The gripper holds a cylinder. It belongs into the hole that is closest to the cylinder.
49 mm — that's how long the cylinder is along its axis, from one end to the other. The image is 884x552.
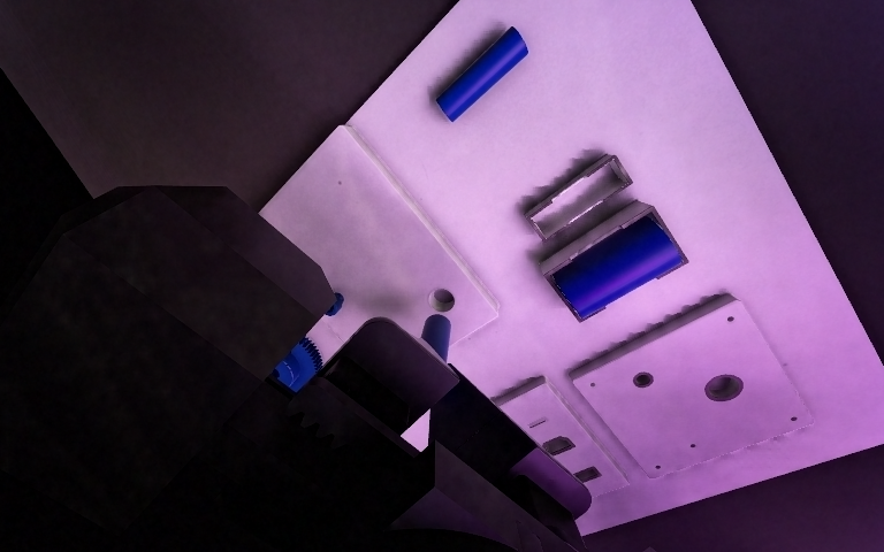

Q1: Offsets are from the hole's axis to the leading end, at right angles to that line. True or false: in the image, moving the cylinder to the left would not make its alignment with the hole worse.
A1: True
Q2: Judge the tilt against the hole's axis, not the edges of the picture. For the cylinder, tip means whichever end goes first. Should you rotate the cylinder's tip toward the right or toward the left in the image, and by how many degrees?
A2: Toward the right, 3°
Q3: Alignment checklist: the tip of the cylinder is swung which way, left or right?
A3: left
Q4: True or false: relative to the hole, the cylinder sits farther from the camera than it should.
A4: True
